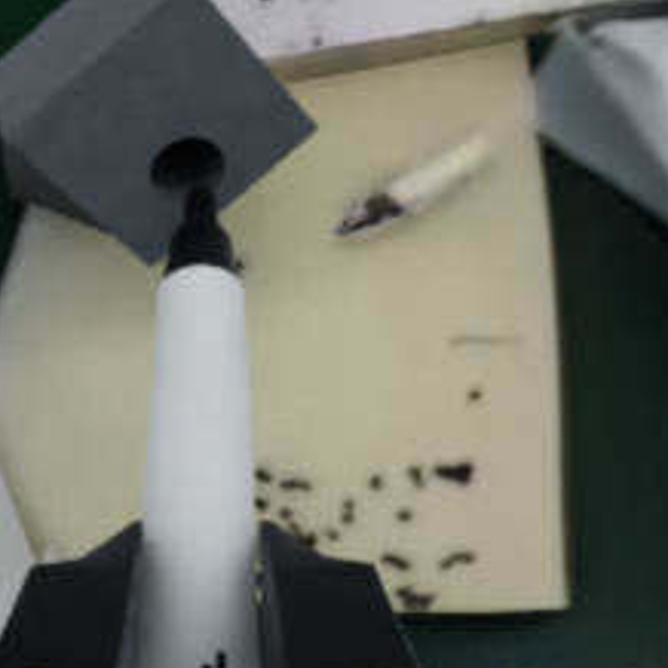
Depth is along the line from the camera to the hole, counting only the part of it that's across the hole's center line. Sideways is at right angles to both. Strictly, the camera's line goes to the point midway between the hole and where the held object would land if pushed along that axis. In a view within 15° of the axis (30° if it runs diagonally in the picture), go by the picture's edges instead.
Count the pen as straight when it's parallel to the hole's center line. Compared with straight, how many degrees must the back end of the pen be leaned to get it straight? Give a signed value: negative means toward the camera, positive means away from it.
-2°
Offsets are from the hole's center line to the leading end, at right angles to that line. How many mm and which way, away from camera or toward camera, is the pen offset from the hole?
2 mm toward the camera.
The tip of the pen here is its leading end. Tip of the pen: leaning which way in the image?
Right
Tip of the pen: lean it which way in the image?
Left
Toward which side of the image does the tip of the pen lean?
Right
